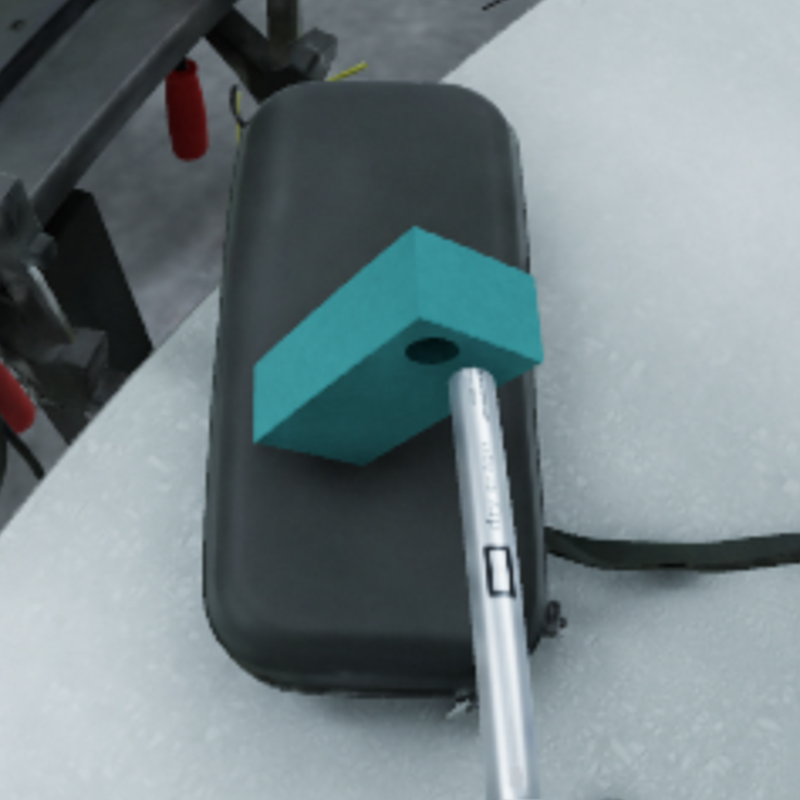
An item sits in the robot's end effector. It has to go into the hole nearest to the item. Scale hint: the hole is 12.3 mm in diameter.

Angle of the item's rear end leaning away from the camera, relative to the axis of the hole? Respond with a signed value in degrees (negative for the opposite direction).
-11
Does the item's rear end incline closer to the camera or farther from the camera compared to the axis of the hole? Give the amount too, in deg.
11 deg closer
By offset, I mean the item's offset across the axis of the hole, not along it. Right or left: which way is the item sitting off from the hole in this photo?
right
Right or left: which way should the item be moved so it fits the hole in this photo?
left
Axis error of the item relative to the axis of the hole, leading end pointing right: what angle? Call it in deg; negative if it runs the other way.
-2
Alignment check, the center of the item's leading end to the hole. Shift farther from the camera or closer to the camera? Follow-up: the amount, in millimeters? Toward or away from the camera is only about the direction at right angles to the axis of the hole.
4 mm closer
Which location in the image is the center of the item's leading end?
(470, 379)
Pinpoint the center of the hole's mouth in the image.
(432, 351)
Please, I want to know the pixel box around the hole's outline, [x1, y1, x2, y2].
[404, 337, 459, 364]
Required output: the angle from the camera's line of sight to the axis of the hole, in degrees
60
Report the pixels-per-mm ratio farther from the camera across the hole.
2.1
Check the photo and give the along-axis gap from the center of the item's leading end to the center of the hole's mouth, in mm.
6
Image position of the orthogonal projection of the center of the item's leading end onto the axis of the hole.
(433, 373)
